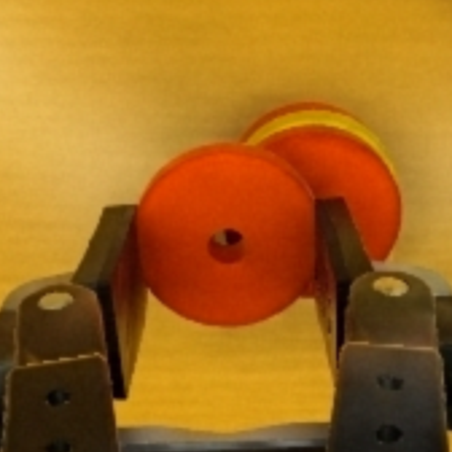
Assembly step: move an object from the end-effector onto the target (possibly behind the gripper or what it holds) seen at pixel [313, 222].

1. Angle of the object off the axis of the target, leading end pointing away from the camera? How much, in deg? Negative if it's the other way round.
+1
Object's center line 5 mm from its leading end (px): [227, 238]
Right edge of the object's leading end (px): [318, 216]
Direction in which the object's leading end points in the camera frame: [0.00, -0.42, 0.91]
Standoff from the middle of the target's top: 3 mm
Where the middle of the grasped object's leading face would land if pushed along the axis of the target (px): [227, 223]
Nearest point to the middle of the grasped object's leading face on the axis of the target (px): [314, 227]
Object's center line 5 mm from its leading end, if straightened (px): [227, 238]
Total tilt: 1°
